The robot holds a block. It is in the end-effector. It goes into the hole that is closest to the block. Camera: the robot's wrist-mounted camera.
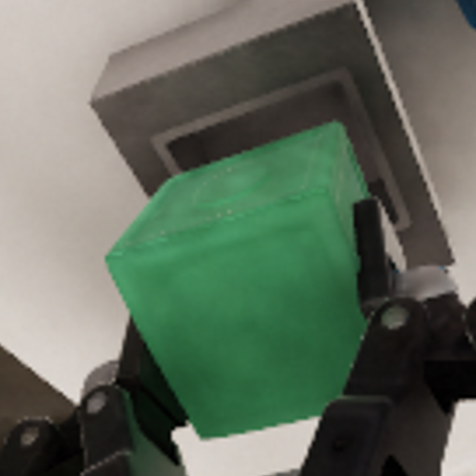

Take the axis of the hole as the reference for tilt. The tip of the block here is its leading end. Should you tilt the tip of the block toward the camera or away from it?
toward
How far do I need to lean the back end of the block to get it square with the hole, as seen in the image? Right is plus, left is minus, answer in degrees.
8°
